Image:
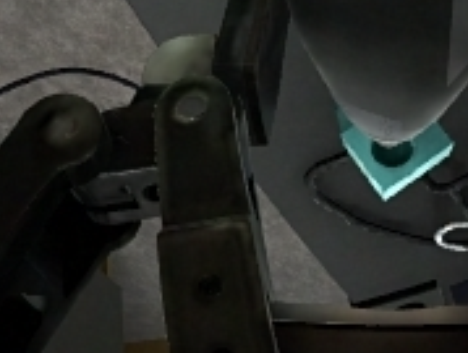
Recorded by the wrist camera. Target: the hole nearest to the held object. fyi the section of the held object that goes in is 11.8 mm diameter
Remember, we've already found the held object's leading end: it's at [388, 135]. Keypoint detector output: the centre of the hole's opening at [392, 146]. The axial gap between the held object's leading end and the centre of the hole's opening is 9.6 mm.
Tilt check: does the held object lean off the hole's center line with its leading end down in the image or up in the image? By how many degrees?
down, 1 deg

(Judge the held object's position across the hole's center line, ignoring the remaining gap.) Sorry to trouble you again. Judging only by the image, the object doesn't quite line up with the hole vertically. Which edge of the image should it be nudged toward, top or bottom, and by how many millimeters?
Bottom, 2.7 mm

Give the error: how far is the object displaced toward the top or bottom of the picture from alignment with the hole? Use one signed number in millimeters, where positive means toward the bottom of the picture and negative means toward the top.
-2.7 mm

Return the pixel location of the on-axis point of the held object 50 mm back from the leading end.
[391, 102]

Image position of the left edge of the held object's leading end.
[375, 135]

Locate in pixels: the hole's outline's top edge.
[391, 124]

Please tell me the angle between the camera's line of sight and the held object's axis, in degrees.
13 deg

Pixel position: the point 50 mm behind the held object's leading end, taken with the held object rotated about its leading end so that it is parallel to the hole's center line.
[388, 105]

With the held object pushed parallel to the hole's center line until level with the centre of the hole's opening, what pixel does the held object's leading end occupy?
[388, 139]
